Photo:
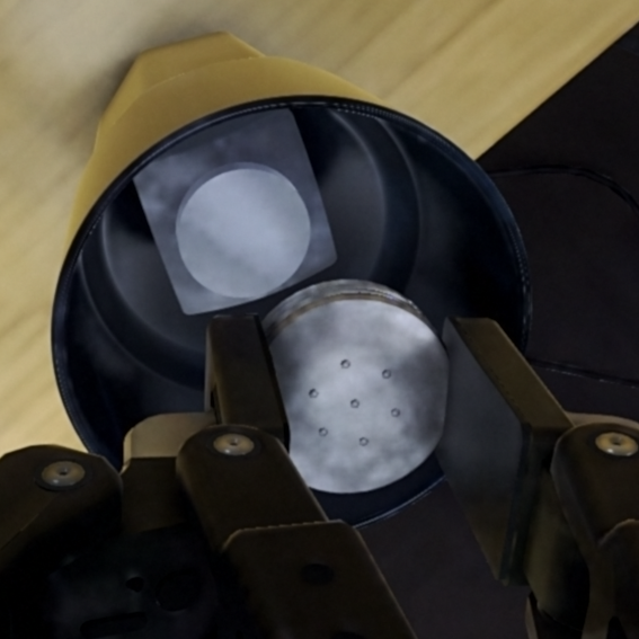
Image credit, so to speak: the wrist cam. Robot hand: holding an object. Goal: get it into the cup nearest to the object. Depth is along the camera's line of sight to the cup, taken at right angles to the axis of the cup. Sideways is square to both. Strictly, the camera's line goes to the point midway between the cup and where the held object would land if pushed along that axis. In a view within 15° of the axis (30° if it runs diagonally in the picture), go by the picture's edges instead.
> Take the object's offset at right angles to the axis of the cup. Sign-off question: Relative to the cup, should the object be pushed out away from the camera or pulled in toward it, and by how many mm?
In toward the camera, 3.5 mm
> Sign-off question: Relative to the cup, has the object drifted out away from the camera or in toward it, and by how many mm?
Out away from the camera, 3.5 mm
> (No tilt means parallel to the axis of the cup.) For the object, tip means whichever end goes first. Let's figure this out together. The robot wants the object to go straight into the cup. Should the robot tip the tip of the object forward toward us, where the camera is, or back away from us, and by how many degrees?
Forward toward us, 6 degrees.
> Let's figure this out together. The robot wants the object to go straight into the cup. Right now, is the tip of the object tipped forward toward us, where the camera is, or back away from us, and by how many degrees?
Back away from us, 6 degrees.
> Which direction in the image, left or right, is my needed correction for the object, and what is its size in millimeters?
Left, 3.9 mm
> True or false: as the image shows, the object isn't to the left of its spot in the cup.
True
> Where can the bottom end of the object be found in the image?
(341, 377)
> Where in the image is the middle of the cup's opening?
(295, 337)
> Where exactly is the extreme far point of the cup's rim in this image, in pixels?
(377, 513)
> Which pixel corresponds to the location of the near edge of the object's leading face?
(300, 289)
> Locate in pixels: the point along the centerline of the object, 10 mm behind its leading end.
(354, 402)
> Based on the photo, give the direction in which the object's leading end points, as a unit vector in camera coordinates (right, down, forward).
[-0.04, -0.30, 0.95]
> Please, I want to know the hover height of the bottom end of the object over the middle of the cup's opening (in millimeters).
11.8
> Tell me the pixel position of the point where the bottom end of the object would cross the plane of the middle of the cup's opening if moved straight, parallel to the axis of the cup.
(325, 345)
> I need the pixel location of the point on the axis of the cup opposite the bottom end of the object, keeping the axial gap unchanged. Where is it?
(309, 369)
